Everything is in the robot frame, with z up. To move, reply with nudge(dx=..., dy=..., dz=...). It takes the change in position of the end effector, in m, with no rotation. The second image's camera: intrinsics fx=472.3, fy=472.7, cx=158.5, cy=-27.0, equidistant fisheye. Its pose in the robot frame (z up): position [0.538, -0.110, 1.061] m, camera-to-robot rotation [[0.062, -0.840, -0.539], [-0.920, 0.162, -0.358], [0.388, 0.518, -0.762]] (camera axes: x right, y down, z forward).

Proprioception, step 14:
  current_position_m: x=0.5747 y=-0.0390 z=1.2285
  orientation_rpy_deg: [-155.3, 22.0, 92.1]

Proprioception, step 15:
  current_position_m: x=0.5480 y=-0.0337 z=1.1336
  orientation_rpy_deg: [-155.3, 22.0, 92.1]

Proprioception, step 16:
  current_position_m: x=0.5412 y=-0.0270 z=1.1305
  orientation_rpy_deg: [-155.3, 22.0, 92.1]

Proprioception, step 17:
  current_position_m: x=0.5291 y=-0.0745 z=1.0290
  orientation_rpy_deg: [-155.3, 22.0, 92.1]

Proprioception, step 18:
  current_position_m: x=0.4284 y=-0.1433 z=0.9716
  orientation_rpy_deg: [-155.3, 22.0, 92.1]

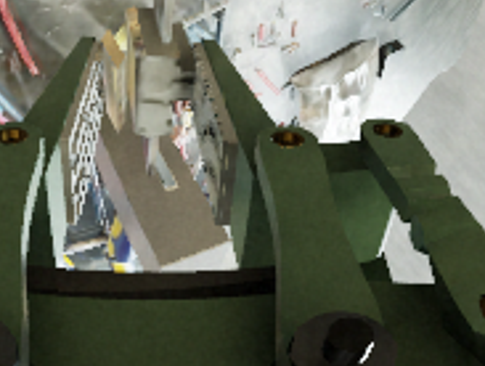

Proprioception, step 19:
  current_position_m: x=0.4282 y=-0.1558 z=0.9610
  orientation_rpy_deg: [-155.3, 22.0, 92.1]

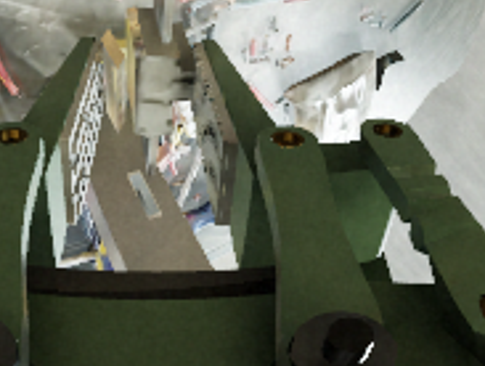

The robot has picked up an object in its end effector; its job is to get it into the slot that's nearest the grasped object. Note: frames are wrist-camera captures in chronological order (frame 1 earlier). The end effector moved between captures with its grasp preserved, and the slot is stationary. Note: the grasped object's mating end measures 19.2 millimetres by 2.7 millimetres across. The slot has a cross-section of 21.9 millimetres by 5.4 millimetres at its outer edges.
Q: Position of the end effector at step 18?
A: x=0.4284 y=-0.1433 z=0.9716
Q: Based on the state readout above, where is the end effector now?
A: x=0.4282 y=-0.1558 z=0.9610
